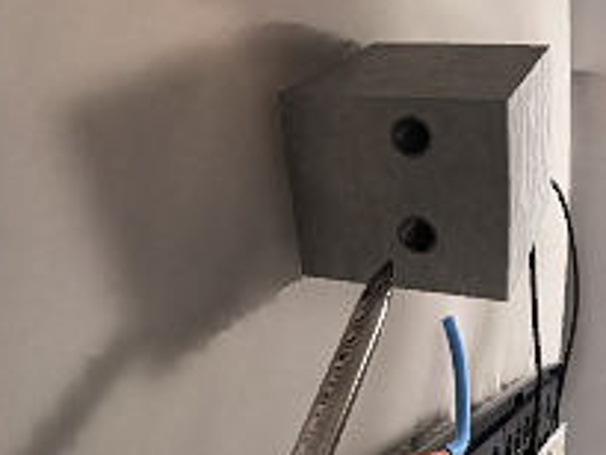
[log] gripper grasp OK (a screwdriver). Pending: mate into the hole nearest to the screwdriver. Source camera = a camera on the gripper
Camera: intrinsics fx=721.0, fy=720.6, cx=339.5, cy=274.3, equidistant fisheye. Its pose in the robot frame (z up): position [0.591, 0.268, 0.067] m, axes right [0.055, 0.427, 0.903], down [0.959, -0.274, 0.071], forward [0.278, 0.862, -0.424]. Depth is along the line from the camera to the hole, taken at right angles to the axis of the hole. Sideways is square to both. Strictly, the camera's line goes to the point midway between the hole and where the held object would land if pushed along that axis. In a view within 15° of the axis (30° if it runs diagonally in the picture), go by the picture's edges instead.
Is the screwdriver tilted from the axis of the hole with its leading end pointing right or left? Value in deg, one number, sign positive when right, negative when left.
-11
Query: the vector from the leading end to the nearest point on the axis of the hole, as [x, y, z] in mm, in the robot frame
[1.0, 0.2, 0.2]
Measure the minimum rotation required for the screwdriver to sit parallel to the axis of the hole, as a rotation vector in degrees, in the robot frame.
[3, 1, -14]
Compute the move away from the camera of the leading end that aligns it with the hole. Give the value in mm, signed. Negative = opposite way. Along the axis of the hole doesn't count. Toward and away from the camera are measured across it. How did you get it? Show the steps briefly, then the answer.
Leading end at [391, 263], hole at [417, 235]
Gap along the axis ≈ 12.7 mm
Pushed straight in, it lands at [416, 230]
Its miss has a component of 3.3 px closer to the camera
Scale that way ≈ 4.83 px/mm
Offset = 3.3 / 4.83 = 0.7 mm
Answer: +0.7
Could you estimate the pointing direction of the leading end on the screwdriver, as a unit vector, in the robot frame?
[-0.44, 0.90, -0.05]
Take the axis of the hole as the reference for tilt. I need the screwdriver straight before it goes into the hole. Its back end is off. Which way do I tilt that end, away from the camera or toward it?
Toward the camera.
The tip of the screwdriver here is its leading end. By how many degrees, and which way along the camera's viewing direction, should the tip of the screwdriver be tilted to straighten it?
9° away from the camera
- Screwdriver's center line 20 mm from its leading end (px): [353, 356]
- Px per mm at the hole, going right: 5.7
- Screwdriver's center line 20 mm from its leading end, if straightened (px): [340, 329]
